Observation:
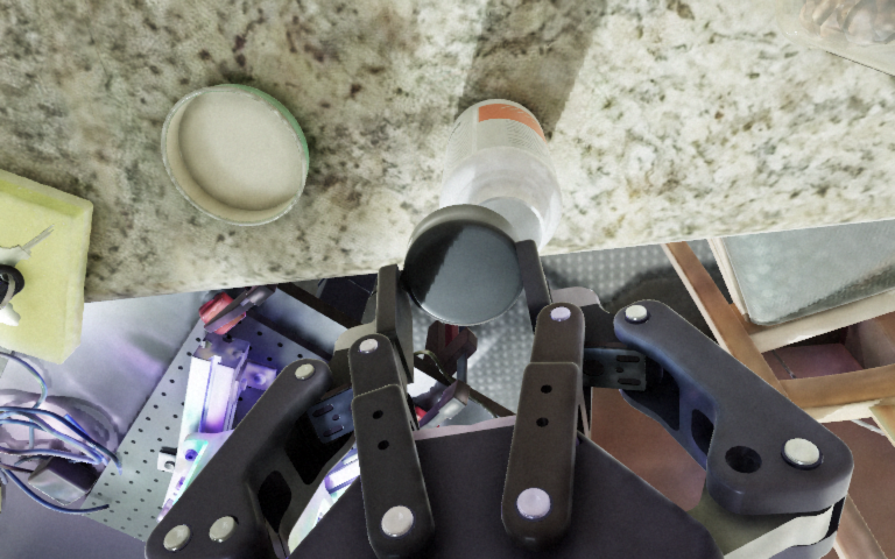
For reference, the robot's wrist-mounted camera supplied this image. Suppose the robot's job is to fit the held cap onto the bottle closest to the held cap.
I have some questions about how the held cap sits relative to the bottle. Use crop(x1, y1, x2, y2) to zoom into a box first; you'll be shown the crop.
crop(320, 90, 580, 350)
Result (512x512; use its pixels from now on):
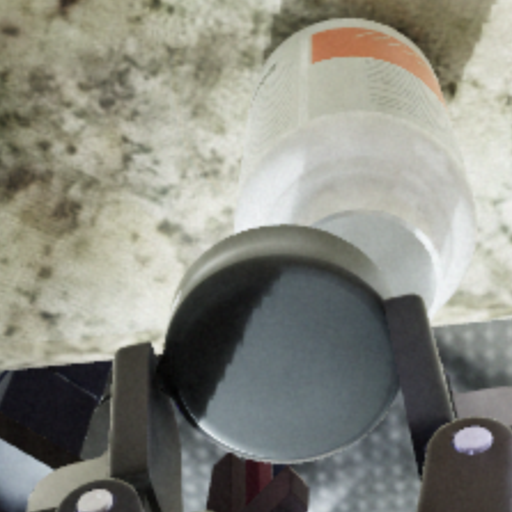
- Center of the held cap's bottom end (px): (283, 328)
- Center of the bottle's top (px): (359, 285)
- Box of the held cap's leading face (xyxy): [169, 222, 399, 423]
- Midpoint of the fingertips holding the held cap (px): (285, 362)
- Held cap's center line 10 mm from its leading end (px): (283, 356)
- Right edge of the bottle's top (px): (443, 283)
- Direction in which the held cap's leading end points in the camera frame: [0.03, -0.51, 0.86]
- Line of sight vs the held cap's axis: 29 degrees
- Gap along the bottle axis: 20.2 mm
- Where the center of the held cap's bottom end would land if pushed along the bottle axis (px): (285, 277)
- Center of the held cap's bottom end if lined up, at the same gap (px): (363, 337)

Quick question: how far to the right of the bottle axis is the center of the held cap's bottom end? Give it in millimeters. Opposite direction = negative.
-14.0

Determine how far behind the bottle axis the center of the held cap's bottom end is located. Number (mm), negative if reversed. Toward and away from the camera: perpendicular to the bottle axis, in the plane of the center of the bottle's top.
-2.3

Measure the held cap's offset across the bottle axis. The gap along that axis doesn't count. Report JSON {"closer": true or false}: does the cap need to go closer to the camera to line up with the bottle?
{"closer": false}

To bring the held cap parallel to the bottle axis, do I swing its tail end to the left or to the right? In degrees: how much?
1 degree left

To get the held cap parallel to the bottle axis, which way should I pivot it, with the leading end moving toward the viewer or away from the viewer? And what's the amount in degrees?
0 degrees
